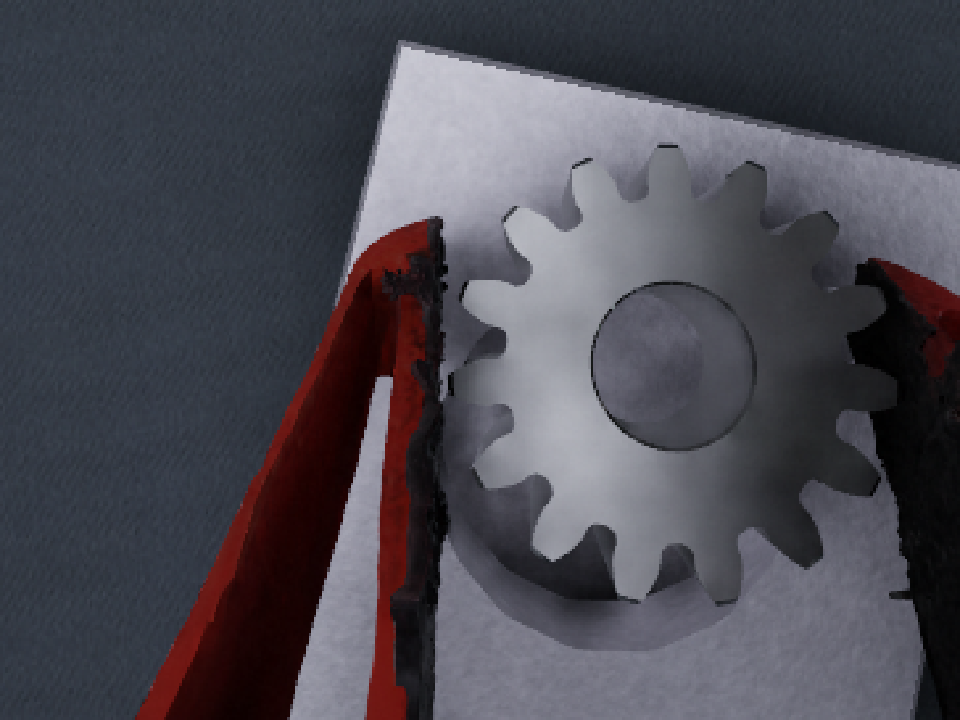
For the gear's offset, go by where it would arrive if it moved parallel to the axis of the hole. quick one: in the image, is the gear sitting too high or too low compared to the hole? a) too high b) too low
a

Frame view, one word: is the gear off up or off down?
up

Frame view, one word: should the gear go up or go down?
down

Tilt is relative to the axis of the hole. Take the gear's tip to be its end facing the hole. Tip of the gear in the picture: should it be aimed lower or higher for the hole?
higher

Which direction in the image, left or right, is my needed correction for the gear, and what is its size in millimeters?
Left, 2.7 mm

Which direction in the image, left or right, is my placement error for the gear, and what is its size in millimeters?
Right, 2.7 mm

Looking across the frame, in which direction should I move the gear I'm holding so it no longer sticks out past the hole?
To the left.
